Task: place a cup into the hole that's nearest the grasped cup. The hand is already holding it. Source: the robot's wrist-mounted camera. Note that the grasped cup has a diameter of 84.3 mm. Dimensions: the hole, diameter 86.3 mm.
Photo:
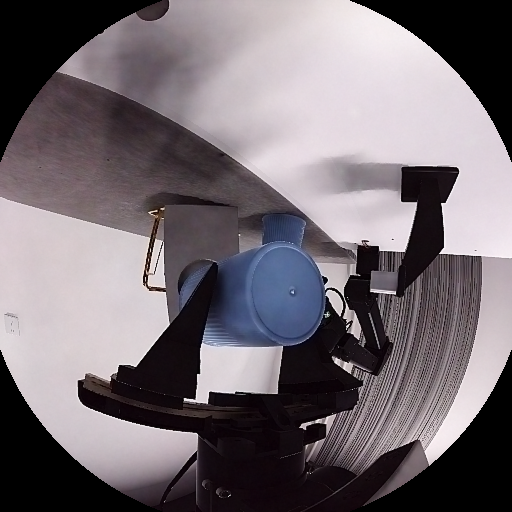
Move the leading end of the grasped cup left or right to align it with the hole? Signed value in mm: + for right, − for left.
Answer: 4

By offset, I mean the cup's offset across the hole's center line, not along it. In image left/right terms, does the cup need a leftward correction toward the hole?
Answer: No

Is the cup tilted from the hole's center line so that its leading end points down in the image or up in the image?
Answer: Down

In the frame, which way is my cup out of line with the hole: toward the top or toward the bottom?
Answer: bottom

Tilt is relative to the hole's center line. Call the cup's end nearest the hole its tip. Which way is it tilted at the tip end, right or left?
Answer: left

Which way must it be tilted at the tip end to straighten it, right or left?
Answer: right
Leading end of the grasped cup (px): [220, 305]
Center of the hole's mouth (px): [205, 286]
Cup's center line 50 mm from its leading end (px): [242, 301]
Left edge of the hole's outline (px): [177, 286]
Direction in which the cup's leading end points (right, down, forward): [-0.52, 0.29, 0.80]
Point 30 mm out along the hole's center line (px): [208, 288]

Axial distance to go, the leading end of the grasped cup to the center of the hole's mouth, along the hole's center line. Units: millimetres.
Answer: Hard to tell from nearly end-on: probably 82 to 113 mm. A look from the side would settle it.
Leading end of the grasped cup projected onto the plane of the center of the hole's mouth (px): [202, 291]
